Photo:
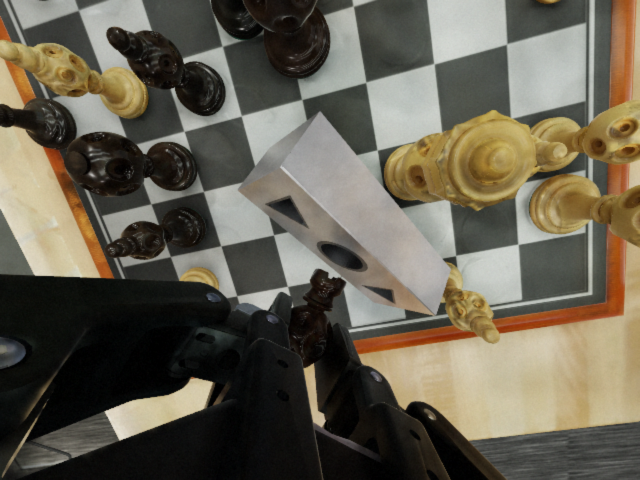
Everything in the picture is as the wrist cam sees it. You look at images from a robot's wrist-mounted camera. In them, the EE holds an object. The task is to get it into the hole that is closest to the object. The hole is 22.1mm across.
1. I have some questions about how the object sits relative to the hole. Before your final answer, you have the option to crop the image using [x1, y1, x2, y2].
[230, 180, 420, 370]
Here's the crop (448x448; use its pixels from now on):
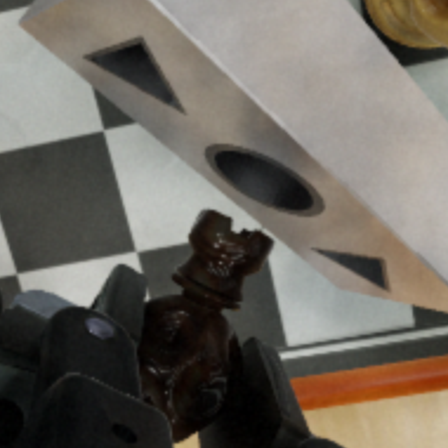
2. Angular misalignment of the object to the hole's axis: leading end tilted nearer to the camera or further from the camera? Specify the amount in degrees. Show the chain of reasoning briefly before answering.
If it were straight, the object would be seen about 74° from end-on
It's seen about 85° from end-on
Its rear end leans 85 - 74 = 11° further from the camera, so its leading end points nearer to the camera
Answer: nearer, 11 degrees
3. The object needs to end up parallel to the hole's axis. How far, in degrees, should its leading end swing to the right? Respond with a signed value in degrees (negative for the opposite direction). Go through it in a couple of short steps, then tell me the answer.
Leading end at (238, 223)
30 mm back along its center line: (174, 365)
If it were straight, that would be at (166, 363)
The difference has a component of 8.0 px to the right
At about 5.35 px/mm, that's 8.0 / 5.35 = 1.5 mm
Its rear end leans asin(1.5 / 30) = 3° that way, so its leading end points to the left
Answer: 3
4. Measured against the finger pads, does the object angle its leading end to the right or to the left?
left
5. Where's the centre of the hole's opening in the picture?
(262, 181)
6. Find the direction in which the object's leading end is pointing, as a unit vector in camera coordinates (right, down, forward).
[0.42, -0.89, 0.18]
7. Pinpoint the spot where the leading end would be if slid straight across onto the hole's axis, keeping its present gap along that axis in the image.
(242, 222)
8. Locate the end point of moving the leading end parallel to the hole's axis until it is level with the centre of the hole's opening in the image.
(259, 183)
